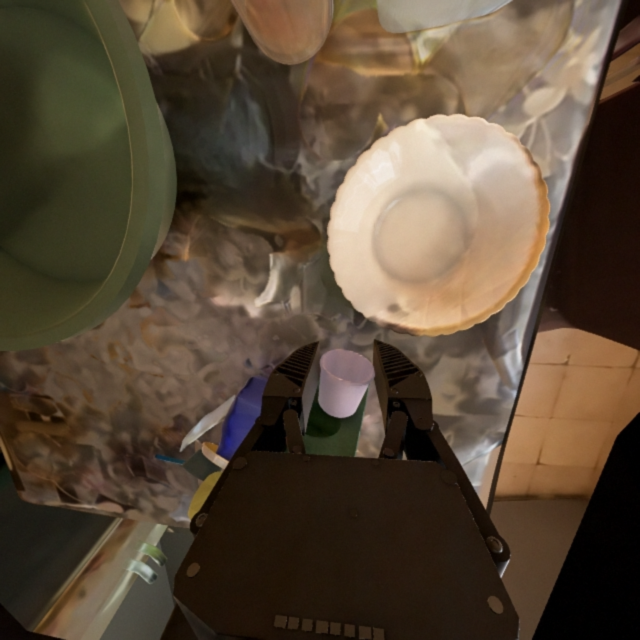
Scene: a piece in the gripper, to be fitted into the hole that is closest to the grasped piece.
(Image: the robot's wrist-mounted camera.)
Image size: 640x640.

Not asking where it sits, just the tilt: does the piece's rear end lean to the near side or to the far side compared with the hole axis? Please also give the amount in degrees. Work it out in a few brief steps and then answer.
Leading end at (337, 403)
30 mm back along its center line: (345, 373)
If it were straight, that would be at (346, 370)
The difference has a component of 2.7 px to the near side
At about 0.63 px/mm, that's 2.7 / 0.63 = 4.3 mm
Its rear end leans asin(4.3 / 30) = 8° that way, so its leading end points to the far side
Answer: 8° to the near side

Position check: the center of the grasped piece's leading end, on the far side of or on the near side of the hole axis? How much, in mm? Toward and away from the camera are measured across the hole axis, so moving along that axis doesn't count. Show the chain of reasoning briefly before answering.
Leading end at (337, 403), hole at (315, 418)
Gap along the axis ≈ 4.0 mm
Pushed straight in, it lands at (335, 408)
Its miss has a component of 15.3 px to the far side
Scale that way ≈ 0.82 px/mm
Offset = 15.3 / 0.82 = 18.7 mm
Answer: 18.7 mm to the far side
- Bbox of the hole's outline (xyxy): [289, 402, 340, 437]
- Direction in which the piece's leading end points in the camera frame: [-0.18, 0.88, 0.44]
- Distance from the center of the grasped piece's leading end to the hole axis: 22.7 mm
